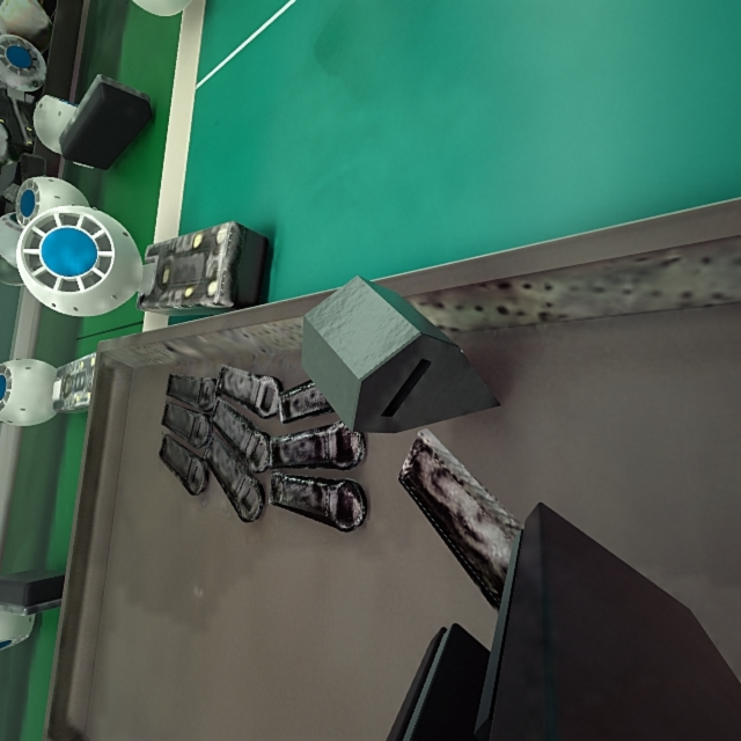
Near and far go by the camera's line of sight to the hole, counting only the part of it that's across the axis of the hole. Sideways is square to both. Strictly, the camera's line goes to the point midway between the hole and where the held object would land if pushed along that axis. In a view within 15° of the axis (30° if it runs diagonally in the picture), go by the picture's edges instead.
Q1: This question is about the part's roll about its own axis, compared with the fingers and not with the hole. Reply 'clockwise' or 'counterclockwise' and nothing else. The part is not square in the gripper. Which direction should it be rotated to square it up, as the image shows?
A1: clockwise
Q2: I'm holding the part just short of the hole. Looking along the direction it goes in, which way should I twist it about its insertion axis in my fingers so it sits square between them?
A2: Clockwise
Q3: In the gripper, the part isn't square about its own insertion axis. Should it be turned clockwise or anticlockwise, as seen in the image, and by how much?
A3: clockwise, 23.7°
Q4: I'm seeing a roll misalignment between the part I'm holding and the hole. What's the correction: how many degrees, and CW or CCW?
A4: 21.9° CW
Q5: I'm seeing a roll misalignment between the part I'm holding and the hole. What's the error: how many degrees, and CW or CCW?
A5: 21.9° CCW
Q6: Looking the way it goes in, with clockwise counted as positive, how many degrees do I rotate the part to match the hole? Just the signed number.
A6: +21.9
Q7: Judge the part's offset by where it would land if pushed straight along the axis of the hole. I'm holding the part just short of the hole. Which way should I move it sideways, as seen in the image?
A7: Right.
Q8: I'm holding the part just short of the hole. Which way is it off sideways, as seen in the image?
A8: Left.
